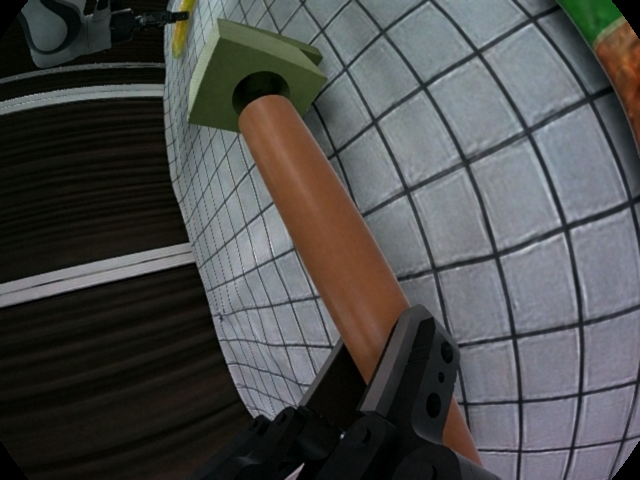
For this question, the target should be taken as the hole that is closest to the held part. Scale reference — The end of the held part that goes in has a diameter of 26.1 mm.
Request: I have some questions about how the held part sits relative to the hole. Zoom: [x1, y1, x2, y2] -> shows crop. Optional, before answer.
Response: [190, 70, 460, 340]
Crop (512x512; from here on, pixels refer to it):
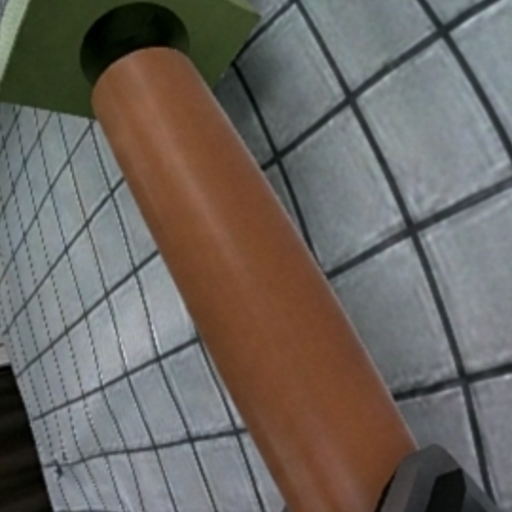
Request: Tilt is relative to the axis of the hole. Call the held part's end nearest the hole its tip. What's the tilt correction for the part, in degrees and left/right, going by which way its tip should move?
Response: 5° right
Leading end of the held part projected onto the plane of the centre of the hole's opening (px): (130, 55)
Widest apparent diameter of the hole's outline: 113 px
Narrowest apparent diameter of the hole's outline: 93 px
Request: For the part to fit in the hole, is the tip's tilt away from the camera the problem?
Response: No
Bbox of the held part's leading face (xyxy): [90, 44, 192, 125]
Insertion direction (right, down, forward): [-0.34, -0.82, 0.46]
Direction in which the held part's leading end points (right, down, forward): [-0.45, -0.87, 0.22]
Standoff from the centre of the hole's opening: 18 mm
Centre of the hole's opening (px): (135, 52)
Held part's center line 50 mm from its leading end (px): (234, 257)
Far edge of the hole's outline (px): (151, 93)
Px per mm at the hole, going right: 3.8
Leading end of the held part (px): (142, 87)
